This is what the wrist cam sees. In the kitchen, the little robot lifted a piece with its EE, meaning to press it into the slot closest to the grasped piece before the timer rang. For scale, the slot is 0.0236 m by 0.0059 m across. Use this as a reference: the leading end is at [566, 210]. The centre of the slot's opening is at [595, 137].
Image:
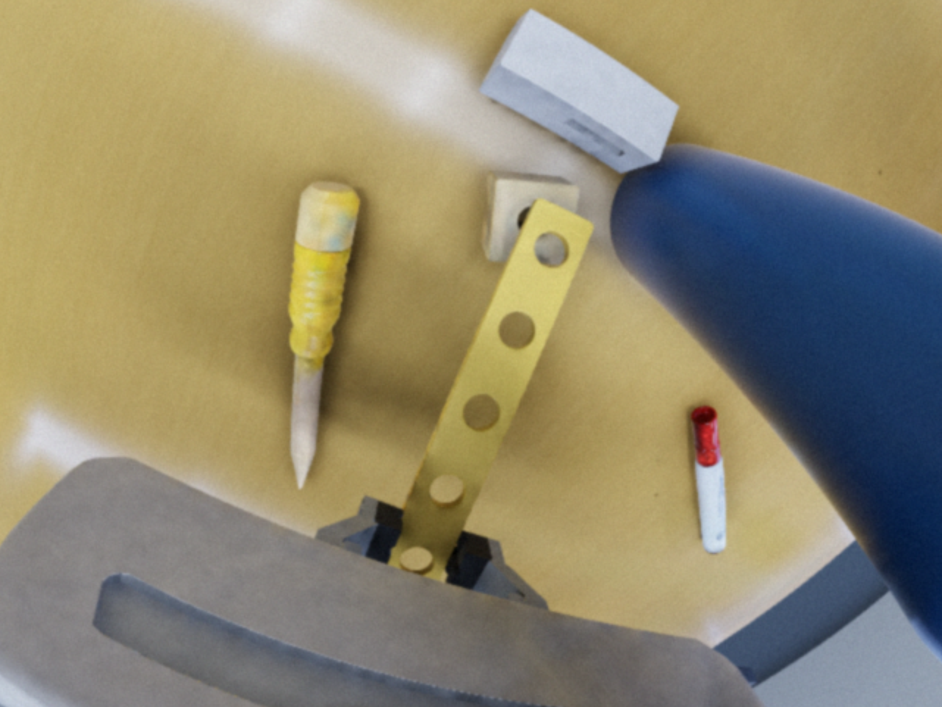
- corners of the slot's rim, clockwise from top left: [563, 122], [571, 117], [626, 153], [617, 156]
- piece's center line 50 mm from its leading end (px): [508, 341]
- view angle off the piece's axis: 71°
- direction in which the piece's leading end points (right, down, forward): [0.40, -0.91, -0.09]
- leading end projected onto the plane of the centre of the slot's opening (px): [593, 145]
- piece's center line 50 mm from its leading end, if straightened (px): [510, 341]
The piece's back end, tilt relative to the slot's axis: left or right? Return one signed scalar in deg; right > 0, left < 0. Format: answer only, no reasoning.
-1
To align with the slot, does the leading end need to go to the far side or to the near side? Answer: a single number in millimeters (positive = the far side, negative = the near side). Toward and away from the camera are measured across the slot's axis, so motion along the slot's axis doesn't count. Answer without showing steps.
-6.3
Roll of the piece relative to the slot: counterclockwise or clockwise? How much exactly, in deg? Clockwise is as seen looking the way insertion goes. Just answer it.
counterclockwise, 7°
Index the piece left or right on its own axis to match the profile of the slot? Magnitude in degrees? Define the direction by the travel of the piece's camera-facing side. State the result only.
right, 7°
